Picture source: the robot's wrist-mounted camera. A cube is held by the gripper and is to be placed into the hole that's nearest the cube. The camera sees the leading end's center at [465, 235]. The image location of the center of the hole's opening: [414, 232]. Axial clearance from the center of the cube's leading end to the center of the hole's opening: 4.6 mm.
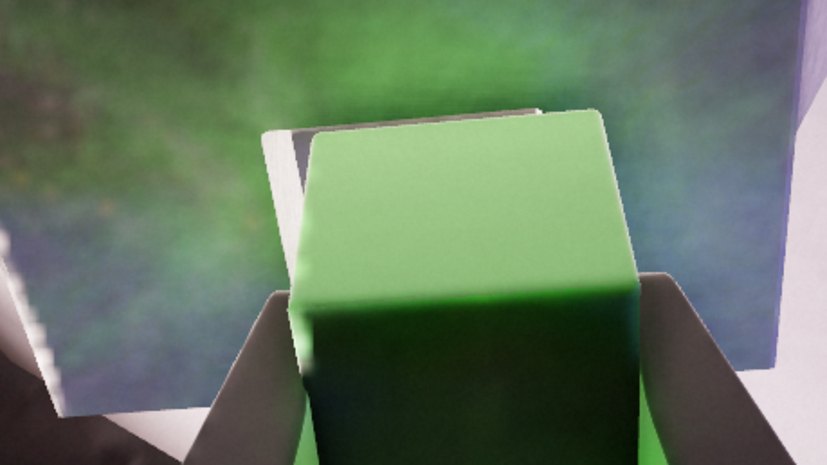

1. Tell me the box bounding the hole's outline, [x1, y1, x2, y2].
[258, 107, 554, 341]

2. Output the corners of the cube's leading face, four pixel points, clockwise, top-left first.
[310, 129], [600, 104], [605, 330], [348, 348]

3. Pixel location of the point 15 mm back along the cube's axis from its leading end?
[470, 331]

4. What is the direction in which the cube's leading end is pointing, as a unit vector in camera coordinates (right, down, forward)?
[0.02, -0.57, 0.82]

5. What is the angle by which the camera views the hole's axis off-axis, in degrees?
37°

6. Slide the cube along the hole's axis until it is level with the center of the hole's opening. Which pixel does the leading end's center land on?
[464, 208]

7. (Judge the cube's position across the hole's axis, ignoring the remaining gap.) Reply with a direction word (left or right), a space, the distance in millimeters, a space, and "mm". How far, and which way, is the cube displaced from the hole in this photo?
right 5 mm

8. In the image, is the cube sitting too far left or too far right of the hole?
Right

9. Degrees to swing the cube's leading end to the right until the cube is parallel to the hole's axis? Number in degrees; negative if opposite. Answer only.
0

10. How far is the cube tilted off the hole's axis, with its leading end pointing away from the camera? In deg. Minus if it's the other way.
+2

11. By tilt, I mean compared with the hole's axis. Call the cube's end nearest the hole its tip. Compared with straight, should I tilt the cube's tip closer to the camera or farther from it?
Closer to the camera.

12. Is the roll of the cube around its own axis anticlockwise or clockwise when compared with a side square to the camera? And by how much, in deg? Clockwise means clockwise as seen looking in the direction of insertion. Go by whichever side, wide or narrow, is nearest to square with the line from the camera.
Anticlockwise, 2°

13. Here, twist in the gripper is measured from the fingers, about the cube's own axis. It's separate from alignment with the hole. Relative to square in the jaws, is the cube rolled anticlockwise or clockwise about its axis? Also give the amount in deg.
Anticlockwise, 2°

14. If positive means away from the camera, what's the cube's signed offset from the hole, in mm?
-3 mm

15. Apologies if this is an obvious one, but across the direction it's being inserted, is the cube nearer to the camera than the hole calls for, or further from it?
nearer

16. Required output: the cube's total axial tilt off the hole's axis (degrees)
2°
